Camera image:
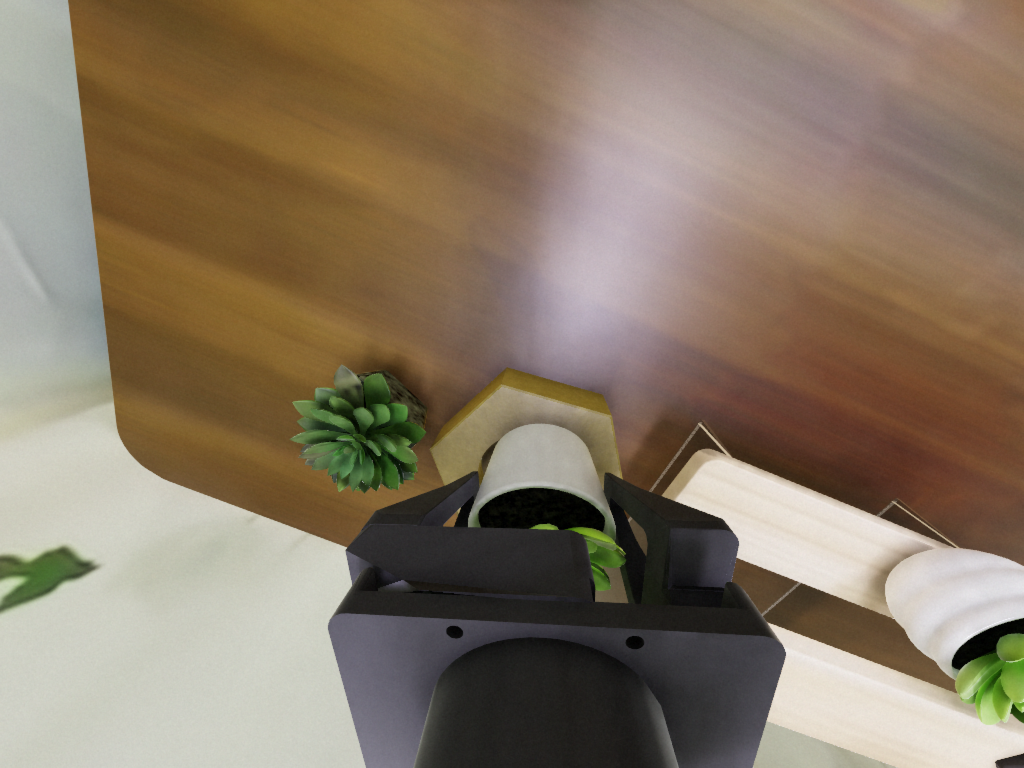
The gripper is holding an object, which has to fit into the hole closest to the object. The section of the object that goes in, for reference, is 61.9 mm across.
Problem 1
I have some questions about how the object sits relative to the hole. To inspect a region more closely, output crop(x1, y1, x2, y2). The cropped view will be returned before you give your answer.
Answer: crop(400, 340, 660, 600)
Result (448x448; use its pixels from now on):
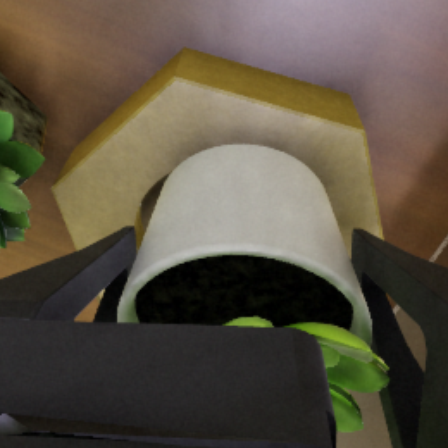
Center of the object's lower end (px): (242, 208)
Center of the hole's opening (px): (221, 237)
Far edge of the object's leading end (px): (239, 265)
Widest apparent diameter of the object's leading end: 166 px
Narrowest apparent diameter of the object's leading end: 123 px
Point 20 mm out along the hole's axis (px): (219, 275)
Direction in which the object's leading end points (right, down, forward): [0.09, -0.49, 0.87]
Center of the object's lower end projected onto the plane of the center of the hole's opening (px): (243, 199)

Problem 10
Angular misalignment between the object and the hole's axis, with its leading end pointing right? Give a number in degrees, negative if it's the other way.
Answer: -0.5

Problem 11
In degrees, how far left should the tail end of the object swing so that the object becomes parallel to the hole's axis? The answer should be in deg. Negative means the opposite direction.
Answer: 0.5

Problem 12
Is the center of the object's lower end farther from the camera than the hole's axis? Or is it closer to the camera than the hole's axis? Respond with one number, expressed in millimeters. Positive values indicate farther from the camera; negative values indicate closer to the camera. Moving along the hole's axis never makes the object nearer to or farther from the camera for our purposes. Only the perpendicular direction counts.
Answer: -18

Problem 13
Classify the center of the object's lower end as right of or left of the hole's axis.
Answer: Right

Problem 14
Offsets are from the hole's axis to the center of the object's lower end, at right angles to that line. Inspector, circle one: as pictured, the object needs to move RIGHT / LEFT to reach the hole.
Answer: Left

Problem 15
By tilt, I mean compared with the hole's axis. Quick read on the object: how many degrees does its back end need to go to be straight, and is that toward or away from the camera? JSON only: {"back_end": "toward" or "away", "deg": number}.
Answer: {"back_end": "toward", "deg": 7.5}
